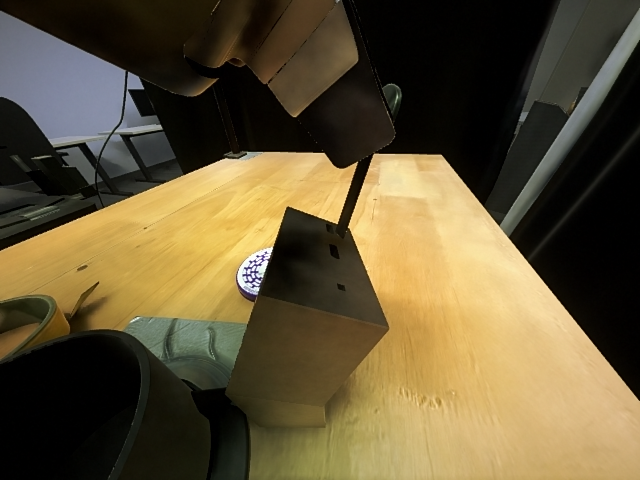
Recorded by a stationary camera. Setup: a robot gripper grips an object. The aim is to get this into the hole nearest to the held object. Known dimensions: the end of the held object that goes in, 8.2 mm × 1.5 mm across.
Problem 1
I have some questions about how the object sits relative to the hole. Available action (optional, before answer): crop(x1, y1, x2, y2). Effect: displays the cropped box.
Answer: crop(270, 160, 420, 310)
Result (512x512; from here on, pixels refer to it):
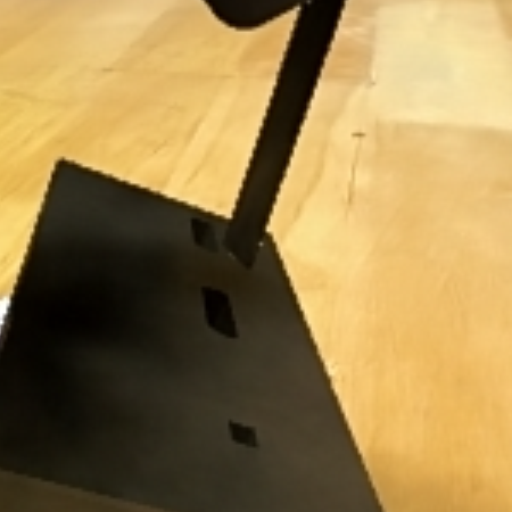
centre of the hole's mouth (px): [219, 311]
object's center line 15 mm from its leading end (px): [275, 134]
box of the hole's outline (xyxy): [201, 287, 238, 339]
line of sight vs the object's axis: 79°
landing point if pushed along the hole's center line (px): [210, 308]
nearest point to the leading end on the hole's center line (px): [243, 262]
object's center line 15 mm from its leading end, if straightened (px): [292, 144]

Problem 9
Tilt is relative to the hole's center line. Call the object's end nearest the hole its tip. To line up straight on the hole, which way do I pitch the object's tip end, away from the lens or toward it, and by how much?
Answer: Away from the lens, 11°

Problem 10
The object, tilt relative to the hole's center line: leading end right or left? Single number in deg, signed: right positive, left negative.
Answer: 9

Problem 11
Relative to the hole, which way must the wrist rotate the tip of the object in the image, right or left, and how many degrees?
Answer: Left, 9 degrees

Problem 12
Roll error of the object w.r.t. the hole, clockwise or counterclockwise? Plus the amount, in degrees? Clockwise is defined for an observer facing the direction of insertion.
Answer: 12° counterclockwise

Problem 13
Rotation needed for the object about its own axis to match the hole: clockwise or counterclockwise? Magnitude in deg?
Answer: 12° clockwise
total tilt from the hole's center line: 14°
